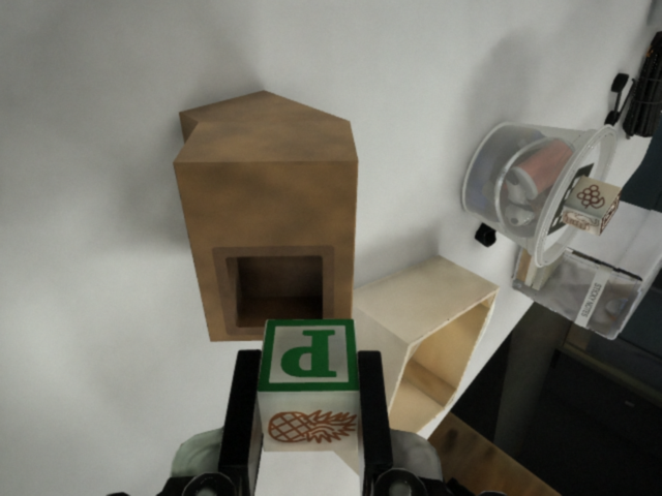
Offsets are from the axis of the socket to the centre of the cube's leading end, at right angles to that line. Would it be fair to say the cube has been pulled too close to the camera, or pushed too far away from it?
pushed
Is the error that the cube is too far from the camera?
Yes
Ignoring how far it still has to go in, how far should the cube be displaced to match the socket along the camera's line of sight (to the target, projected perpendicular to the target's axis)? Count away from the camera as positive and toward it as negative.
-10.2 mm
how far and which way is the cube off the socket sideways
13.1 mm right
